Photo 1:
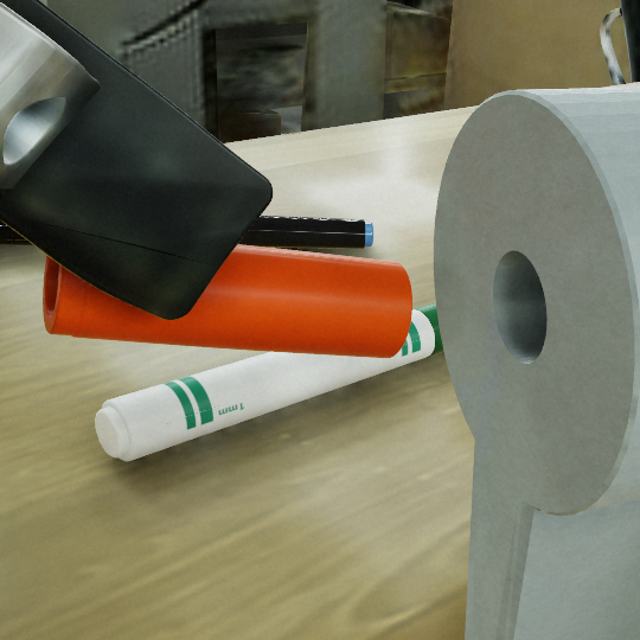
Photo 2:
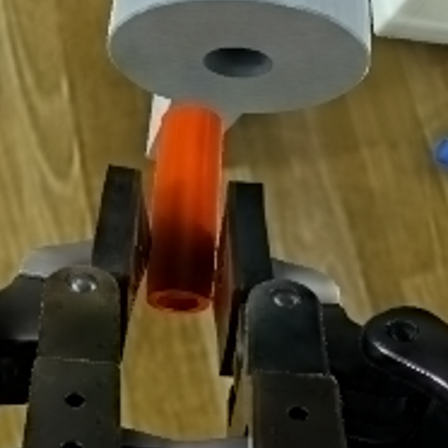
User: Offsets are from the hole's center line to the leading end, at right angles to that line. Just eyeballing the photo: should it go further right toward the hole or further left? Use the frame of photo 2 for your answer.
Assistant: It should go further right.

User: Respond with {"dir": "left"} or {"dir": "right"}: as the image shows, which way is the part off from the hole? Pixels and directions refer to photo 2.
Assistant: {"dir": "left"}

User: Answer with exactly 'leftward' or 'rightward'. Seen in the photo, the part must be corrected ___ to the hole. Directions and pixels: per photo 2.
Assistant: rightward

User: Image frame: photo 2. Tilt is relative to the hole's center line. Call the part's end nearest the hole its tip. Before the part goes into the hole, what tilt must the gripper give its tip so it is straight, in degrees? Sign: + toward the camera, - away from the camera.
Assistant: +12.0°
